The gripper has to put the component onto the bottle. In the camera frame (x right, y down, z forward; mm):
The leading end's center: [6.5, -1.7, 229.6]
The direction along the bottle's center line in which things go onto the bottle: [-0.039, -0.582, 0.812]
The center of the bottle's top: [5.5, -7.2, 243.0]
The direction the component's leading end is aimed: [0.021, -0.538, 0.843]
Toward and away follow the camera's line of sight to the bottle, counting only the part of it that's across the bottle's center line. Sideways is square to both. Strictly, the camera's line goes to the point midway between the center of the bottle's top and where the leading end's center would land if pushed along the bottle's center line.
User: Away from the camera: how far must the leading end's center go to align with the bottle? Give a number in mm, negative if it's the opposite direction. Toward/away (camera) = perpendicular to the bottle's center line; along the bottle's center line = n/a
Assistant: 3.3
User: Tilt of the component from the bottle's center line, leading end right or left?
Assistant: Right
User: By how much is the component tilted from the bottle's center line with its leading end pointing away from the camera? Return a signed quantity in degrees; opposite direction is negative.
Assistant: 3
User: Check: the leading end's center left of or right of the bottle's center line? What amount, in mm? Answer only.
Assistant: 0.8 mm right
